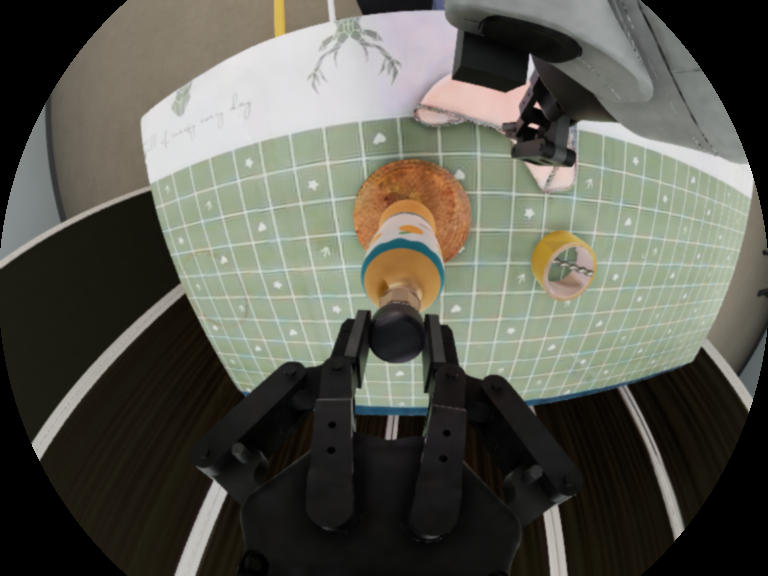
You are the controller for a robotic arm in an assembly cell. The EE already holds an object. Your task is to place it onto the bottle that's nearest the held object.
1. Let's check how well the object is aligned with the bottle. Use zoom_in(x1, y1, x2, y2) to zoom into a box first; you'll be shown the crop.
zoom_in(340, 260, 440, 360)
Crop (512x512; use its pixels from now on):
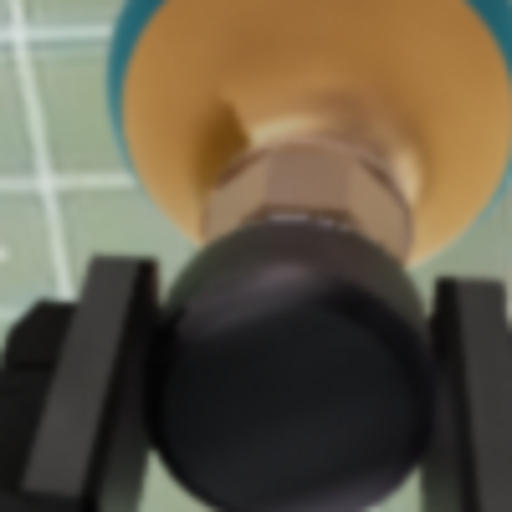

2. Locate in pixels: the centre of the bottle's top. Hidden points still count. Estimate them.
[301, 291]

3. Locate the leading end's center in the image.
[295, 335]

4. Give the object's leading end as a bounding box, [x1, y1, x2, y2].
[162, 212, 428, 447]

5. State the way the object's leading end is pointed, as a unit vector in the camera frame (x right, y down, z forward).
[0.09, -0.34, 0.94]

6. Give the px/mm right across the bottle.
8.7

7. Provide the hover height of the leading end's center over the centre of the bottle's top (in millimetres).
8 mm

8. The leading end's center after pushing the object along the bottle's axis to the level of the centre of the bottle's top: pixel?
[299, 292]

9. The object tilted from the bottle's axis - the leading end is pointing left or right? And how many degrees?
Left, 0.4 degrees

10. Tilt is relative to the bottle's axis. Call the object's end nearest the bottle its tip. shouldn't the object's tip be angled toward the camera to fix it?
yes

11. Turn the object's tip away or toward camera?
toward
